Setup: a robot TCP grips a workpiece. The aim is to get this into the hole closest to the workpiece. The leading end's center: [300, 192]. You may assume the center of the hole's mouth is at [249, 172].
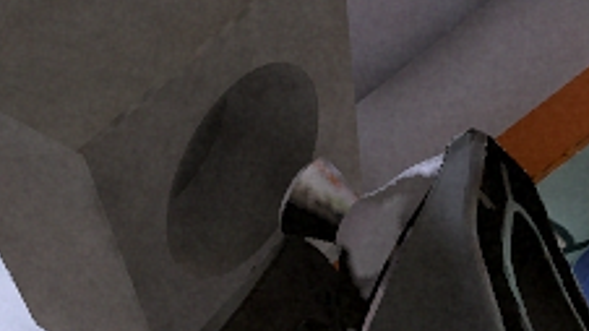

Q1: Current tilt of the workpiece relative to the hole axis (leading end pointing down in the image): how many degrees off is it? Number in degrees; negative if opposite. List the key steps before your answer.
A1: Leading end at [300, 192]
10 mm back along its center line: [356, 224]
If it were straight, that would be at [355, 220]
The difference has a component of 3.0 px down in the image
At about 6.87 px/mm, that's 3.0 / 6.87 = 0.4 mm
Its rear end leans asin(0.4 / 10) = 2° that way, so its leading end points up in the image
=> -2

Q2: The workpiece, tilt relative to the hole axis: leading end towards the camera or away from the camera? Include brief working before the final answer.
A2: If it were straight, the workpiece would be seen about 63° from end-on
It's seen about 70° from end-on
Its rear end leans 70 - 63 = 7° away from the camera, so its leading end points towards the camera
=> towards
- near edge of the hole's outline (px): [188, 142]
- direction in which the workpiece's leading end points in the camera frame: [-0.85, -0.44, 0.30]
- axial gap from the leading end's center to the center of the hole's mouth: 9.3 mm
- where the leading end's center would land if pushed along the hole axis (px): [252, 168]
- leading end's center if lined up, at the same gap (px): [297, 196]
